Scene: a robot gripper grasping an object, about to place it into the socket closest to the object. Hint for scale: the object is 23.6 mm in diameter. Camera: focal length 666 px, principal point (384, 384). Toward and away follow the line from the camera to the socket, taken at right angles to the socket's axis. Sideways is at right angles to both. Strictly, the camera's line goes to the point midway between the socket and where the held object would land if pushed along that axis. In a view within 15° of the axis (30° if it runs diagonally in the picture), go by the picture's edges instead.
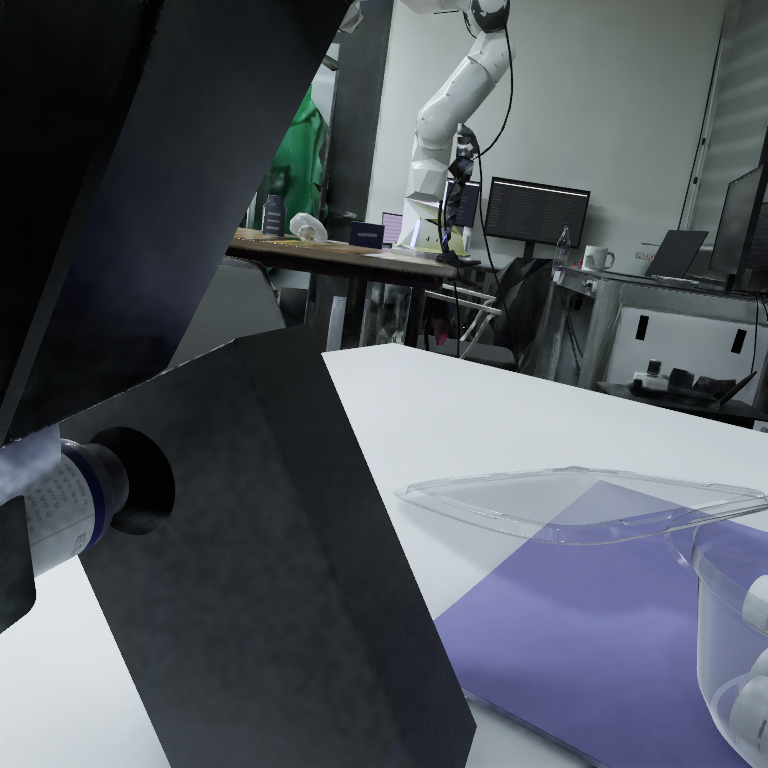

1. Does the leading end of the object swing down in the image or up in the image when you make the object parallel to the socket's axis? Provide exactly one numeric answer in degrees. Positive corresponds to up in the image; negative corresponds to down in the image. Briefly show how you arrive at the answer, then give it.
Leading end at (98, 479)
10 mm back along its center line: (61, 495)
If it were straight, that would be at (62, 495)
The difference has a component of 0.0 px down in the image
At about 5.03 px/mm, that's 0.0 / 5.03 = 0.0 mm
Its back end leans asin(0.0 / 10) = 0° that way
Answer: 0
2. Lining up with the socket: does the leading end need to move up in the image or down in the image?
down
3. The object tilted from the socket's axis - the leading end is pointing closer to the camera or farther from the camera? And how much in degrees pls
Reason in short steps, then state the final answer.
If it were straight, the object would be seen about 46° from end-on
It's seen about 47° from end-on
Its back end leans 47 - 46 = 1° farther from the camera, so its leading end points closer to the camera
Answer: 1° closer
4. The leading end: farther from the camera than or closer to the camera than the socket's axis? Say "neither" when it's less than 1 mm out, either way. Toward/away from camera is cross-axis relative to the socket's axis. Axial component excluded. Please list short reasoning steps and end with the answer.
Leading end at (98, 479), socket at (127, 481)
Gap along the axis ≈ 4.8 mm
Pushed straight in, it lands at (114, 472)
Its miss has a component of 8.2 px farther from the camera
Scale that way ≈ 3.55 px/mm
Offset = 8.2 / 3.55 = 2.3 mm
Answer: farther
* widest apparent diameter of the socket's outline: 113 px
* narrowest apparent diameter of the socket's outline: 88 px
